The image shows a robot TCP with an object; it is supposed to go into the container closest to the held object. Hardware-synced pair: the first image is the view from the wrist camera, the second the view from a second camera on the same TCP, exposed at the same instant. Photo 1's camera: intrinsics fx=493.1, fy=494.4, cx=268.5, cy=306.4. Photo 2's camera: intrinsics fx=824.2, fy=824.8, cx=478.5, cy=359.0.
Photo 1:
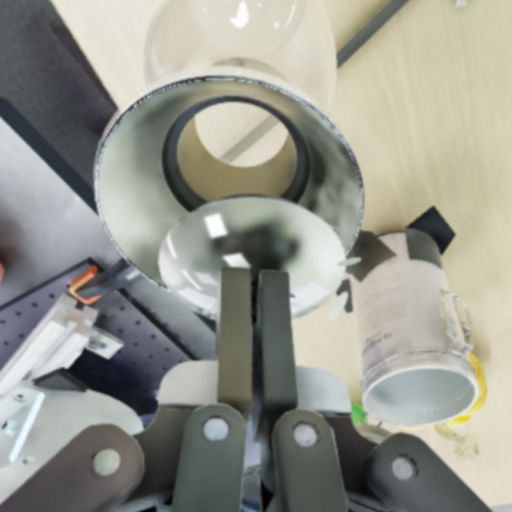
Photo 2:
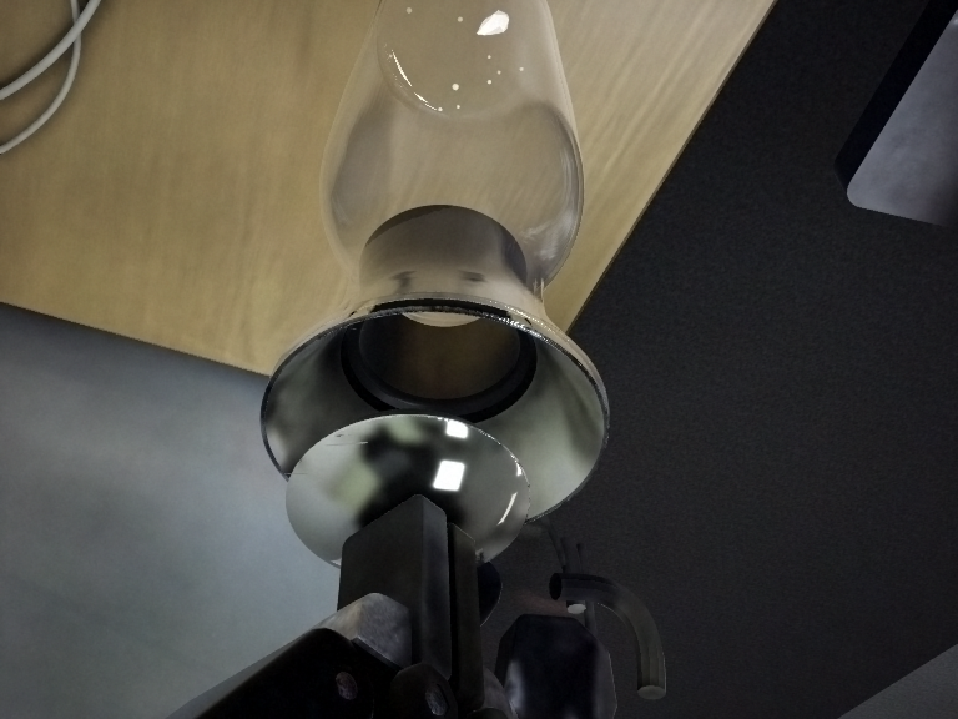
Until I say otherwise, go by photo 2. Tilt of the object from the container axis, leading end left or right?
Left
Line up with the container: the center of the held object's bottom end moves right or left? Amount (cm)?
Right, 0.5 cm
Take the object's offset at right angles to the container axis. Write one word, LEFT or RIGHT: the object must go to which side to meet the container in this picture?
RIGHT
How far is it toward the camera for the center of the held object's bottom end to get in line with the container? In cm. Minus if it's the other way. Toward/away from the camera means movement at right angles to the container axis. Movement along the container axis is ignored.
-0.6
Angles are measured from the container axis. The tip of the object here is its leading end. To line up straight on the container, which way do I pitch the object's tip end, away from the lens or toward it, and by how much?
Toward the lens, 5.6°
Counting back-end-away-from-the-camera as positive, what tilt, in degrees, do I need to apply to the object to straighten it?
5.6 degrees
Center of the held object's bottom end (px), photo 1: [253, 252]
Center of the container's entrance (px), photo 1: [228, 212]
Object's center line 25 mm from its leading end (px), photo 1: [251, 323]
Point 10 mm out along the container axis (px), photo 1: [226, 232]
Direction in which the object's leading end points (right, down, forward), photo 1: [-0.01, -0.79, 0.62]
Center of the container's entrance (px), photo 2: [436, 439]
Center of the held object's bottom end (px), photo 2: [409, 481]
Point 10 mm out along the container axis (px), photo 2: [434, 472]
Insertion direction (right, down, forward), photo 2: [0.01, -0.68, 0.73]
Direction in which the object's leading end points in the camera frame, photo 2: [-0.06, -0.61, 0.79]
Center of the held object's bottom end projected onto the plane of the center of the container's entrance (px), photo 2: [414, 421]
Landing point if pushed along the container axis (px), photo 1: [254, 216]
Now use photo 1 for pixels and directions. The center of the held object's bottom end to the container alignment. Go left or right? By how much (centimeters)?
Left, 0.8 cm
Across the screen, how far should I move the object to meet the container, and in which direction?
8 mm to the left
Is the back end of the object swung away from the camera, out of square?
Yes
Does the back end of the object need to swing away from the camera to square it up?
No
